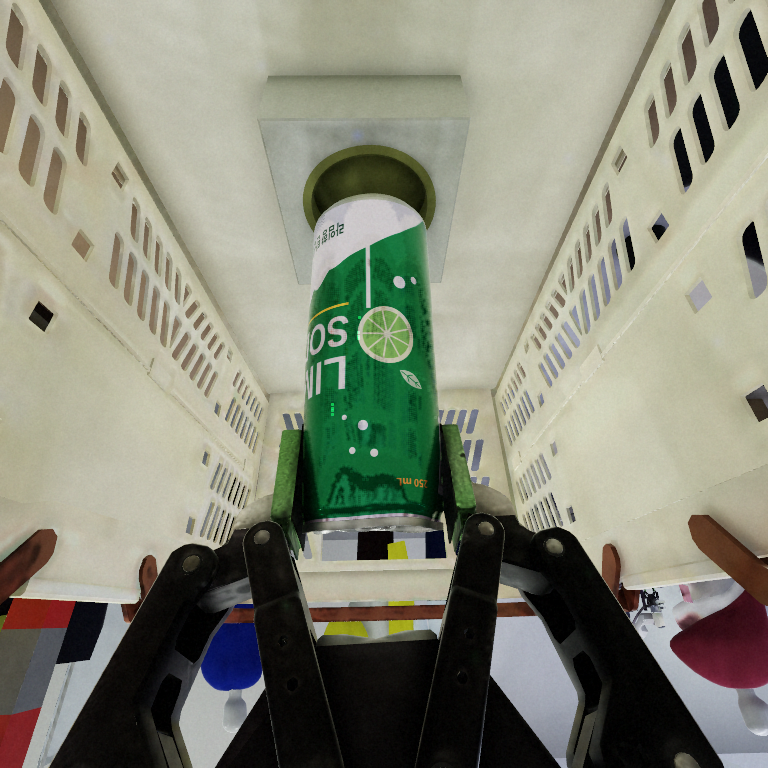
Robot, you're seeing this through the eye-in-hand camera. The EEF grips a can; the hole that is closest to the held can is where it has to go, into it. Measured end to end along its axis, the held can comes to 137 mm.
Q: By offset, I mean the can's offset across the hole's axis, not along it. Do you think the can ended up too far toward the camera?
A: No
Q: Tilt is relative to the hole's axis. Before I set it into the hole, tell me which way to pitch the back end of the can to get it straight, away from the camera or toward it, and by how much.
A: Toward the camera by 10°
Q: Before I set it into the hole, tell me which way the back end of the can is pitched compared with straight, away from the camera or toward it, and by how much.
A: Away from the camera by 10°
